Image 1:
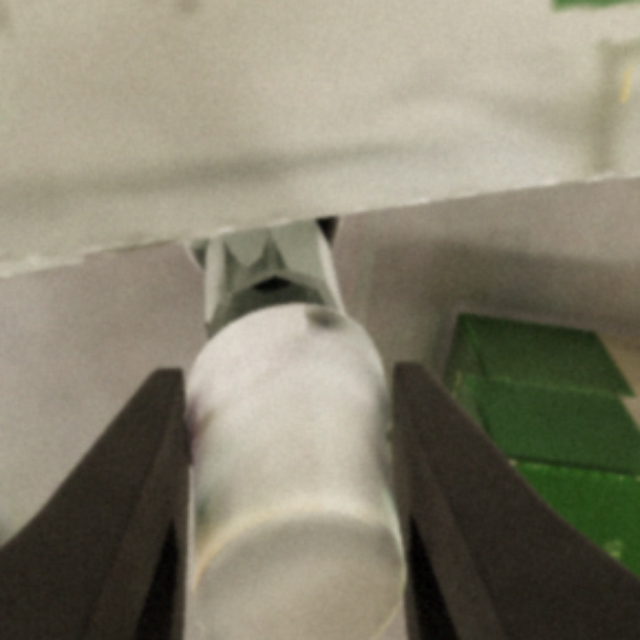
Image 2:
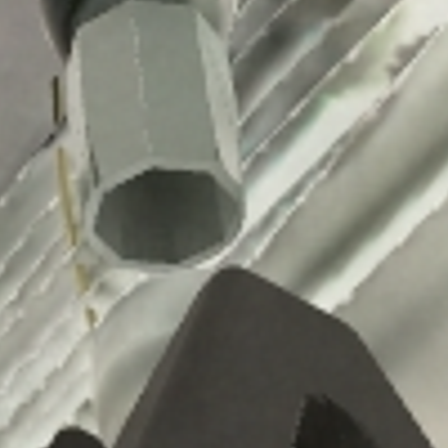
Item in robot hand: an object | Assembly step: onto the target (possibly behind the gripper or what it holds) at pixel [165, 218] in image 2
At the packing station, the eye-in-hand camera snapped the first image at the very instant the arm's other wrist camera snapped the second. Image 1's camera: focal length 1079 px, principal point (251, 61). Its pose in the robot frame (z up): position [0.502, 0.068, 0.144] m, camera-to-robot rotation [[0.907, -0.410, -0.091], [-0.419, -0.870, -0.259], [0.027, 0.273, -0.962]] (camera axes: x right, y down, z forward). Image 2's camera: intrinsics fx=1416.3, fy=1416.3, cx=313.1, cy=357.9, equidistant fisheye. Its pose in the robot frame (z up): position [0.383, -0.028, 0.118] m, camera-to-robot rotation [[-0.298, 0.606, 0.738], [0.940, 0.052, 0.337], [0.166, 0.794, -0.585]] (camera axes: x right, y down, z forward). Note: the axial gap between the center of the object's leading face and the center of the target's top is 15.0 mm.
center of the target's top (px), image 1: (276, 330)
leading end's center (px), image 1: (283, 383)
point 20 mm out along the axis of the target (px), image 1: (285, 427)
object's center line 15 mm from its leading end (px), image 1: (290, 477)
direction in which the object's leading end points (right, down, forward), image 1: [-0.02, -0.32, 0.95]
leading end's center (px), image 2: (199, 346)
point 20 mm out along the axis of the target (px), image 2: (187, 383)
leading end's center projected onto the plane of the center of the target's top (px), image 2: (181, 225)
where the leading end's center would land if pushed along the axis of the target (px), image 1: (276, 315)

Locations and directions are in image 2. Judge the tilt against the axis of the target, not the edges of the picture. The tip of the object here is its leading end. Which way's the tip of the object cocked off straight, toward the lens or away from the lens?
Away

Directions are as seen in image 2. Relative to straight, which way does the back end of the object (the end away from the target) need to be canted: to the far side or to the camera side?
Far side

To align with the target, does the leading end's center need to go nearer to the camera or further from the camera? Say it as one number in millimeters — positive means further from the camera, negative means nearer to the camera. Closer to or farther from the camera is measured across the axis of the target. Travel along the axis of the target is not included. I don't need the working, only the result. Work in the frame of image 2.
-1.4

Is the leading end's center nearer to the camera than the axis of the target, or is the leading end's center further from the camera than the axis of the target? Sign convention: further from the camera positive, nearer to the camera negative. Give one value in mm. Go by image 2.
1.4

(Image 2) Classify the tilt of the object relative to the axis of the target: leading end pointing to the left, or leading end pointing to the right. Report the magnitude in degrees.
2 degrees right

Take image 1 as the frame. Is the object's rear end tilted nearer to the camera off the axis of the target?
no

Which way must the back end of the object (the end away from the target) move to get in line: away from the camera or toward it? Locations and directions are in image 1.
Toward it
